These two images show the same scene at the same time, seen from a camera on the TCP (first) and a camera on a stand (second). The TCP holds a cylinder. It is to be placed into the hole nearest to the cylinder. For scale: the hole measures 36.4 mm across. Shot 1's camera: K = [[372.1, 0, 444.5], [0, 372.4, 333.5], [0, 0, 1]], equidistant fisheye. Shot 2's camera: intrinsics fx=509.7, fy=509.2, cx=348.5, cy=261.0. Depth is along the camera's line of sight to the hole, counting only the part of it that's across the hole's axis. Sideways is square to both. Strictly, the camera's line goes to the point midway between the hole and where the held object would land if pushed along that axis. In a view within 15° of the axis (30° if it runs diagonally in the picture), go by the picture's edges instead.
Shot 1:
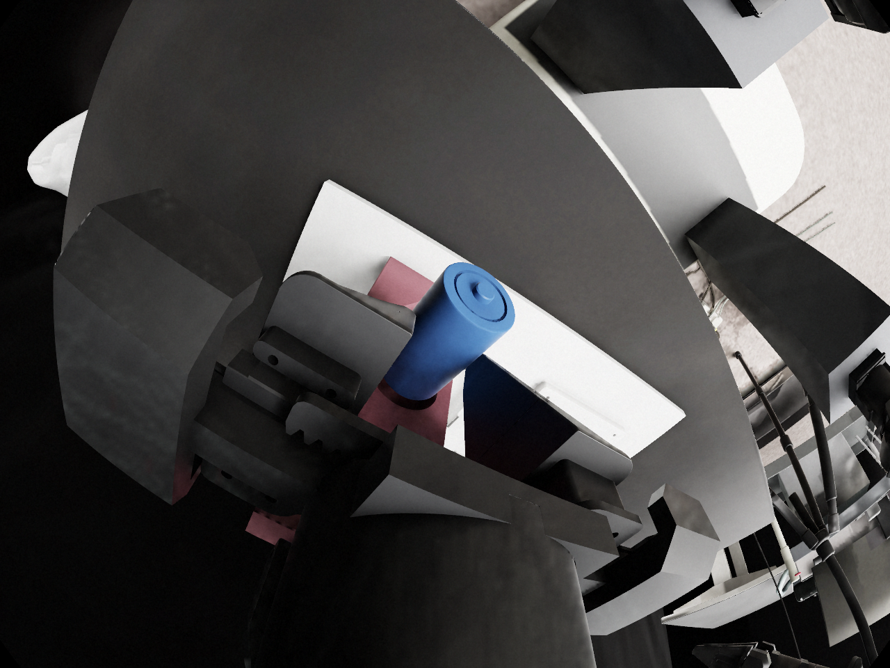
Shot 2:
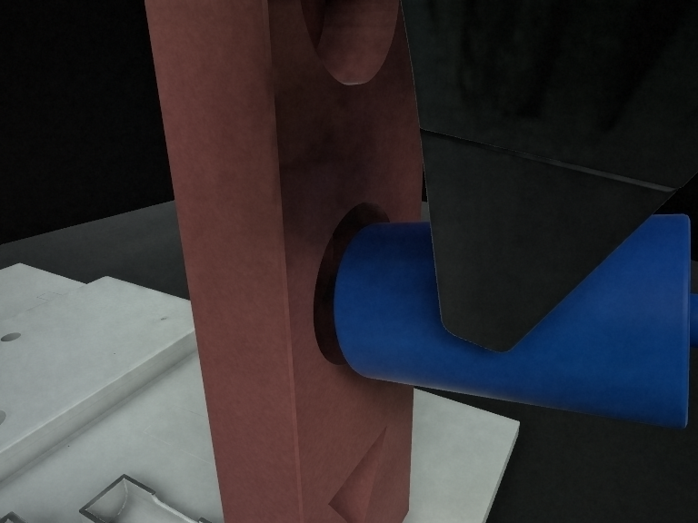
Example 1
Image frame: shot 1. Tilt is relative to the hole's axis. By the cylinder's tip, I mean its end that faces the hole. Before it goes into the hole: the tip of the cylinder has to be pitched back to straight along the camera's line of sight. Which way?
Toward the lens

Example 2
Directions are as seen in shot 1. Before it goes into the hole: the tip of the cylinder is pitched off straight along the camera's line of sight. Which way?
Away from the lens

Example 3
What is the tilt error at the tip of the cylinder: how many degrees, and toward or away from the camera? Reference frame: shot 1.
10° away from the camera

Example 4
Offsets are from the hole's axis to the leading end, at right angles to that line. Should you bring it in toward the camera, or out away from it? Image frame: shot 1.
In toward the camera
